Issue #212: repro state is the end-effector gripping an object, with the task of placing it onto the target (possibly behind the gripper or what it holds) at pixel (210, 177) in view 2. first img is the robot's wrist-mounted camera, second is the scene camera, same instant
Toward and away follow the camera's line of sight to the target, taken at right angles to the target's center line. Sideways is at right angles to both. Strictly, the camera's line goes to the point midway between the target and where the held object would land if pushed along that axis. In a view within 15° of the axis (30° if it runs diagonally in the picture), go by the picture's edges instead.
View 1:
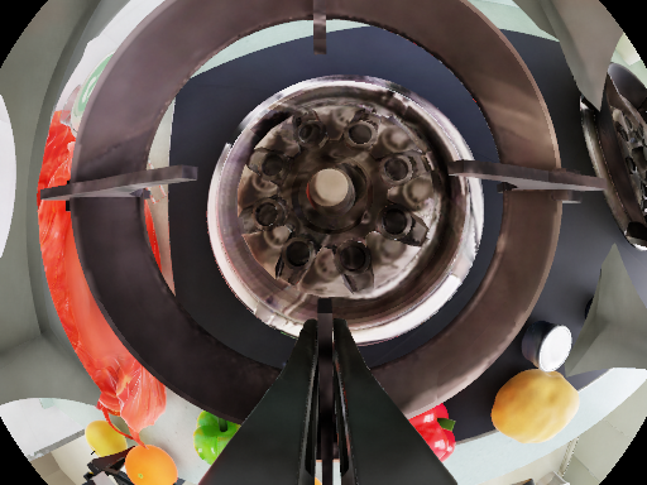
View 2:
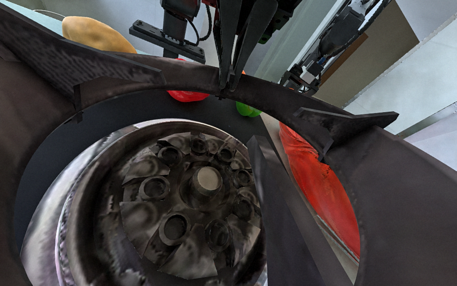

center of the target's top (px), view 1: (328, 187)
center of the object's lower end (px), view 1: (323, 182)
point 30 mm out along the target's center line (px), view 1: (320, 172)
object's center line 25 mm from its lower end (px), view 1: (322, 173)
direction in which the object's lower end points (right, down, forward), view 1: [0.00, -0.09, 1.00]
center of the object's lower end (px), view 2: (222, 146)
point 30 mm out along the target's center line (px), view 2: (221, 162)
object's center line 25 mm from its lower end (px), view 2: (230, 122)
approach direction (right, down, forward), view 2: [-0.42, 0.62, 0.66]
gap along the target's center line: 39.4 mm
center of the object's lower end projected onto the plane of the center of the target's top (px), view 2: (208, 169)
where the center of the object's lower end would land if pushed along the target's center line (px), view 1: (332, 200)
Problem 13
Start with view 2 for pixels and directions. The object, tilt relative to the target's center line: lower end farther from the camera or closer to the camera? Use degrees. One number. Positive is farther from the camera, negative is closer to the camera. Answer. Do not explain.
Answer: -4
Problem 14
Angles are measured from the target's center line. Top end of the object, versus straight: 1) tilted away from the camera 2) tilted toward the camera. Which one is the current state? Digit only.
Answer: 1
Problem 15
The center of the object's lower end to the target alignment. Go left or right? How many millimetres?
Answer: 6.6 mm right
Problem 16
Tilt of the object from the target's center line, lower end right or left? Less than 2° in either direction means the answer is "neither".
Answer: right
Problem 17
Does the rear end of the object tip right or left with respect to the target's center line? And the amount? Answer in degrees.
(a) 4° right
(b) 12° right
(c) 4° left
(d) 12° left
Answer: d
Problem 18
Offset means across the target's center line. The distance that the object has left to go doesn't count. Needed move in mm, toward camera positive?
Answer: 6.8 mm
